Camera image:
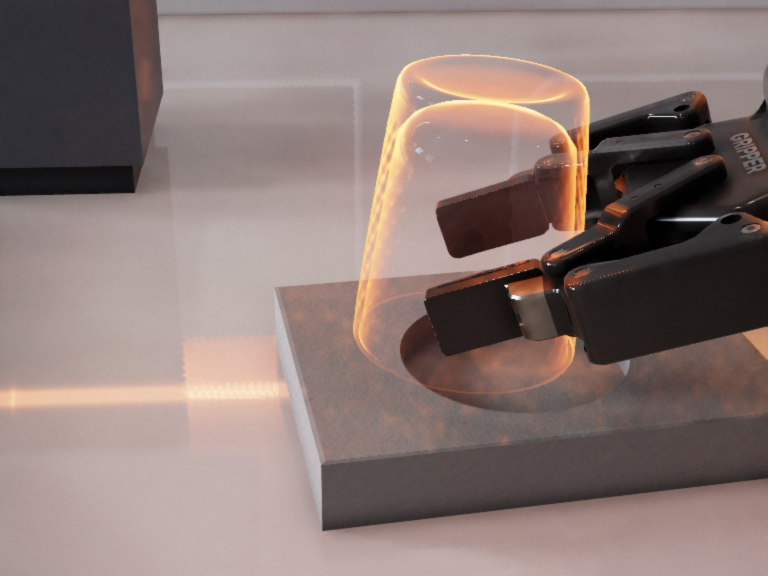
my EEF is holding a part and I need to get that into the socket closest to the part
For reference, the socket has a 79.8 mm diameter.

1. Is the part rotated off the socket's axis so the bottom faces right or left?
left
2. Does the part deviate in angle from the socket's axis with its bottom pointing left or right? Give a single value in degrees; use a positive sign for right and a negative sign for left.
-4
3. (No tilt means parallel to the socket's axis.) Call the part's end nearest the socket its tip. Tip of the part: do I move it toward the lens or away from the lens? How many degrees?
Away from the lens, 2°
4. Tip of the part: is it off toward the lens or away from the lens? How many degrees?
Toward the lens, 2°
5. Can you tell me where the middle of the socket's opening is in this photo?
(513, 350)
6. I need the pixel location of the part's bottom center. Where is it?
(463, 338)
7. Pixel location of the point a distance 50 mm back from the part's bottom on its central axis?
(478, 206)
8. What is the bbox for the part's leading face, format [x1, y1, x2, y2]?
[352, 290, 573, 395]
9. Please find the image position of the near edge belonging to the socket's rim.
(512, 412)
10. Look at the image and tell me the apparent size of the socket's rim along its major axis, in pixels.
230 px
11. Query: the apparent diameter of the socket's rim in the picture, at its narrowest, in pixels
113 px
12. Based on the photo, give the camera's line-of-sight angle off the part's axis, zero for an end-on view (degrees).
63 degrees
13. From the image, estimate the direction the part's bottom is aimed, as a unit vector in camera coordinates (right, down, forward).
[-0.08, 0.90, 0.43]
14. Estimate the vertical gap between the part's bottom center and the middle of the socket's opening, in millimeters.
3.3 mm
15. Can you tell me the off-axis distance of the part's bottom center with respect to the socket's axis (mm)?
17.9 mm
